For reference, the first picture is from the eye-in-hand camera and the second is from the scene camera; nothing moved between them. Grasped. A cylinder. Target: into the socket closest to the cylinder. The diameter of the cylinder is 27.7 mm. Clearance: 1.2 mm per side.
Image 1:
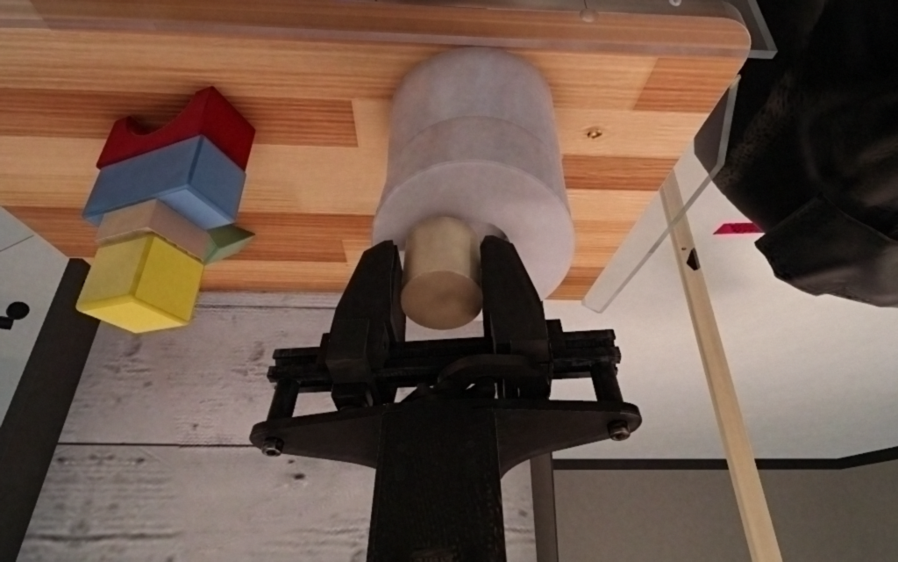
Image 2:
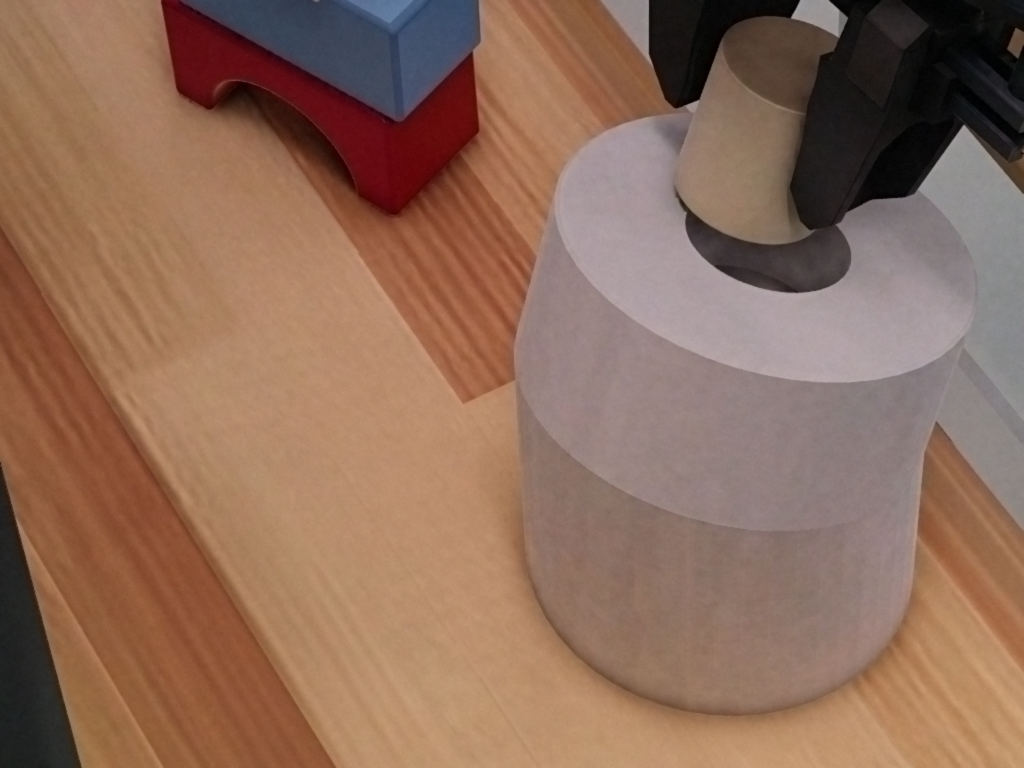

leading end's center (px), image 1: (442, 246)
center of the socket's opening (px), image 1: (471, 252)
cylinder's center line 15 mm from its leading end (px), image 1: (442, 273)
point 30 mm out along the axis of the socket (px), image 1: (468, 308)
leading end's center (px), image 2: (747, 194)
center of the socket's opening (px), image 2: (768, 239)
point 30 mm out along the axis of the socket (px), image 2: (812, 100)
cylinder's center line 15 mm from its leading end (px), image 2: (772, 129)
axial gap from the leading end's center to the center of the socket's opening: 0.14 cm
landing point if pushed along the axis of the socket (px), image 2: (746, 200)
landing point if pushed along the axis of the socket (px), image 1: (443, 244)
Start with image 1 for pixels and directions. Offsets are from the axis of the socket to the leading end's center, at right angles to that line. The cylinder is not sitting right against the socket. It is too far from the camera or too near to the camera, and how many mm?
Too near to the camera, by 2.4 mm.
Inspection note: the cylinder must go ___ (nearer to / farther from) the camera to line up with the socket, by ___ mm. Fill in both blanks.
Farther from, 2.4 mm
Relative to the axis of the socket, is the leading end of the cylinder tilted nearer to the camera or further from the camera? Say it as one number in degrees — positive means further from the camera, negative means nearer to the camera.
1
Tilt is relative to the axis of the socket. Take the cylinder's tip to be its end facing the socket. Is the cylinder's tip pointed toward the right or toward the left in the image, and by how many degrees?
Toward the left, 4°
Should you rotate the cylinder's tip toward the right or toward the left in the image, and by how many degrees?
Toward the right, 4°
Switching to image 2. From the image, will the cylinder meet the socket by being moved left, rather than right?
No
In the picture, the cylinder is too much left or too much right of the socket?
Too much left
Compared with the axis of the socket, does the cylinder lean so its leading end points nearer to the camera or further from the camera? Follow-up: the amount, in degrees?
2° further
